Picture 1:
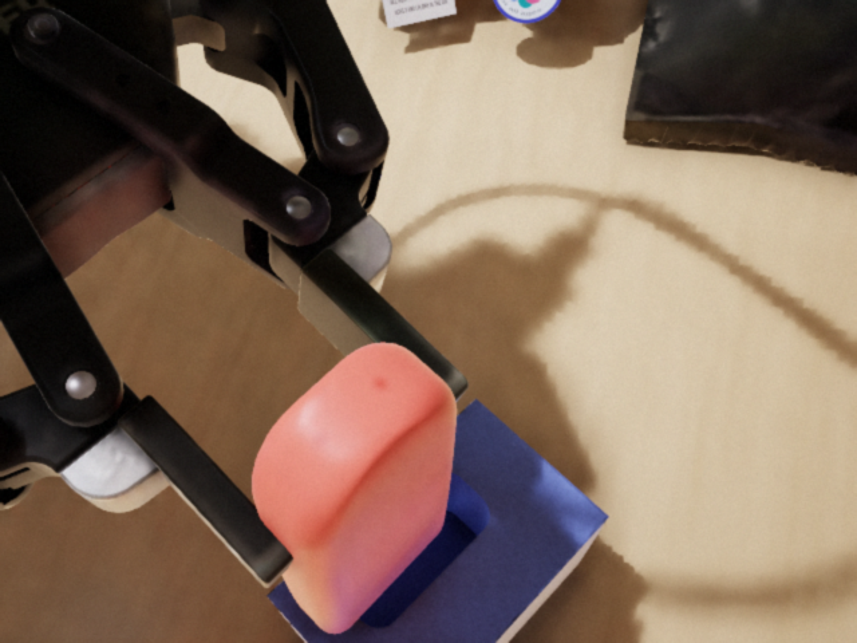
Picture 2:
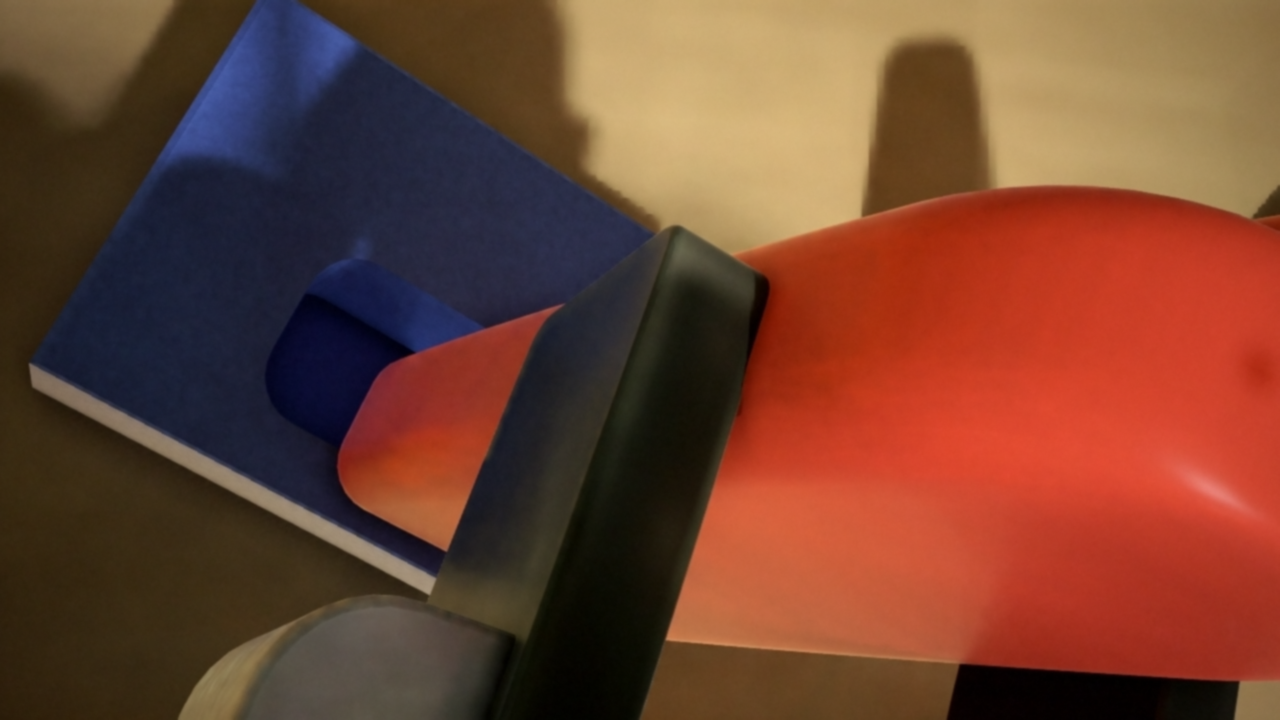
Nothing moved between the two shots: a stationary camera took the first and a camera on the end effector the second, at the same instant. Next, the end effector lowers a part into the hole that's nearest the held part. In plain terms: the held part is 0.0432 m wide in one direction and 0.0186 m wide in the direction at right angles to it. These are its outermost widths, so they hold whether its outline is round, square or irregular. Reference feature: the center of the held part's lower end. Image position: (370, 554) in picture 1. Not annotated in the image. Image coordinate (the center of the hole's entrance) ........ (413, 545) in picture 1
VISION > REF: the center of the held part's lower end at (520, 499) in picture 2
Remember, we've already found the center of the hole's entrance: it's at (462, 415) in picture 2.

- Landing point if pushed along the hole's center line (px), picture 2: (511, 498)

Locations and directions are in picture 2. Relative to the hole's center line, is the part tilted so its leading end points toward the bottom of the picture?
Yes

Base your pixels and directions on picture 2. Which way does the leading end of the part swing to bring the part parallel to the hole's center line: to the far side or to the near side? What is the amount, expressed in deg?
Far side, 2.9°

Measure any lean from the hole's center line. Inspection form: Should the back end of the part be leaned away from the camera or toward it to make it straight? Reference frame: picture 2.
The back end should be leaned 2.9° toward the camera.
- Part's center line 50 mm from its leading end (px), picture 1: (365, 509)
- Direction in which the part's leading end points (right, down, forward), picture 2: [-0.43, 0.12, 0.89]
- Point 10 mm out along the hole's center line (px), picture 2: (487, 412)
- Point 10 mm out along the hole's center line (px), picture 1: (412, 535)

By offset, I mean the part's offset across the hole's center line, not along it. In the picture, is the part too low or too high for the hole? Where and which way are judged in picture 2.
It's too low in the picture.

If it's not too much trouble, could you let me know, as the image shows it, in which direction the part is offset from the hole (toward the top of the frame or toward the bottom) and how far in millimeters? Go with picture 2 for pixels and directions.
Toward the bottom of the frame, 9.9 mm

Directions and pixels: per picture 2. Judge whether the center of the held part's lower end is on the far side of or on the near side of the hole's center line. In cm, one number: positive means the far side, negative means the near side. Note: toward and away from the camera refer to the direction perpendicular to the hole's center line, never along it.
0.59

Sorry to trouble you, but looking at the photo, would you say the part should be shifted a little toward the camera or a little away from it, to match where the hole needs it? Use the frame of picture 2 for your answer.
toward
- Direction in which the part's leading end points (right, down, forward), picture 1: [-0.04, 0.44, 0.90]
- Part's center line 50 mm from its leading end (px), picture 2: (730, 478)

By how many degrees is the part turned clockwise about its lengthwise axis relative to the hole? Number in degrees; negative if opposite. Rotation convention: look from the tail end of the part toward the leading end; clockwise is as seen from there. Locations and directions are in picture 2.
-1.4

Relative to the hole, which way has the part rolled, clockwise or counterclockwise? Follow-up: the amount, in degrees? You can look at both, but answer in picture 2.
Counterclockwise, 1.4°
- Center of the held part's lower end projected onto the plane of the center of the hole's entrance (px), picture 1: (371, 557)

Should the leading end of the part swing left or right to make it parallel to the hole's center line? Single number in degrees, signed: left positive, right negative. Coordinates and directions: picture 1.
-2.4

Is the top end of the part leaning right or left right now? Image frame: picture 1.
Right
